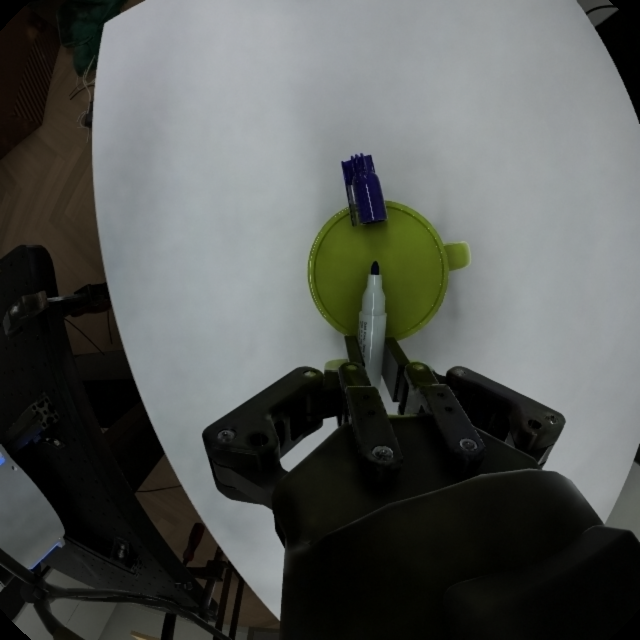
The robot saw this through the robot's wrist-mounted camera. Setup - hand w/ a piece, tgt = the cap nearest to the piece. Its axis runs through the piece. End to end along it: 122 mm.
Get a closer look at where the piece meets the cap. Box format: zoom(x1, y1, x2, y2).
zoom(300, 190, 420, 310)
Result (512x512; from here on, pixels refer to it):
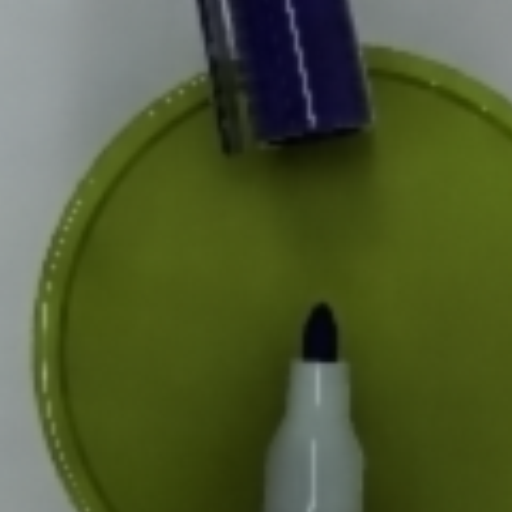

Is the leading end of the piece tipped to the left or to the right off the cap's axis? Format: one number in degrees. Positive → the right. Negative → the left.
+11.9

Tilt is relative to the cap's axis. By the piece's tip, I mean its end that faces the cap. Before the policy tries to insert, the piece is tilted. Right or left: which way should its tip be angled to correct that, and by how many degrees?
Left, 11.9 degrees

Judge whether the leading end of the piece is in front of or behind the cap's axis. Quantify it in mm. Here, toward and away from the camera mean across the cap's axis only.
Unclear from this view: somewhere between 18.0 mm in front and 5.0 mm behind. I'd look again from closer, or from another side.

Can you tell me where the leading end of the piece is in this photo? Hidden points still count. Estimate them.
(322, 302)

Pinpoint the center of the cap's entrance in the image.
(315, 136)

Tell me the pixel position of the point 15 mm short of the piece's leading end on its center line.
(317, 420)

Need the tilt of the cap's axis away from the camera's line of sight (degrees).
84.4°

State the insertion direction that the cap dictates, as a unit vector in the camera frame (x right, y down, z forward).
[-0.19, -0.96, -0.19]

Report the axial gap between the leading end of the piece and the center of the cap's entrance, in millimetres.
20.9 mm

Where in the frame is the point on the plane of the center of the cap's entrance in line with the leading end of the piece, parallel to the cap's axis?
(292, 139)
